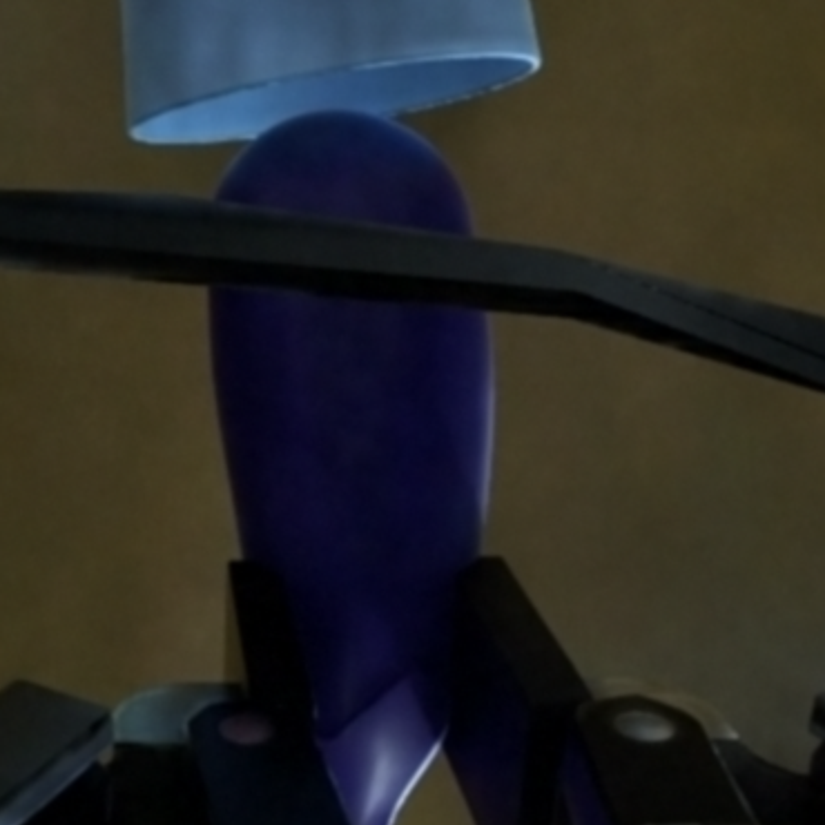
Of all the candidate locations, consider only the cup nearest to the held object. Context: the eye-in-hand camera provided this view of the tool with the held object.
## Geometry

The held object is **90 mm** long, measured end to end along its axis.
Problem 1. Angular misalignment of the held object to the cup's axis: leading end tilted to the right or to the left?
Right
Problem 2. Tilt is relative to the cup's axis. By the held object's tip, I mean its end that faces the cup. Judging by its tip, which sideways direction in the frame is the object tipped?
Right
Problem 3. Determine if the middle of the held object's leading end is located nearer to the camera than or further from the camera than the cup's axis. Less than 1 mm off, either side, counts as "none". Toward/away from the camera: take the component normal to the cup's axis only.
Nearer
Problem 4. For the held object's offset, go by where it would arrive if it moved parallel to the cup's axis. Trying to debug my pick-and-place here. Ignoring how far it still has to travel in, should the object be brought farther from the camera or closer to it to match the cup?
Farther
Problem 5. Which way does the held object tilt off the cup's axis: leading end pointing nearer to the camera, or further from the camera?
Further
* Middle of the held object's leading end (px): [324, 115]
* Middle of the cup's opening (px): [328, 102]
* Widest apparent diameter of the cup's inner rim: 400 px
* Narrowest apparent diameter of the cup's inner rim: 51 px
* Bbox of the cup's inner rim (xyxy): [138, 57, 531, 141]
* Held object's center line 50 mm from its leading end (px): [359, 544]
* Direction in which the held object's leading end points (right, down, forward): [-0.07, -1.00, 0.06]
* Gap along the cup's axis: 2 mm
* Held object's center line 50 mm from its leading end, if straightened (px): [371, 538]
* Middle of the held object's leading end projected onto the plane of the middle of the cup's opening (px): [322, 97]
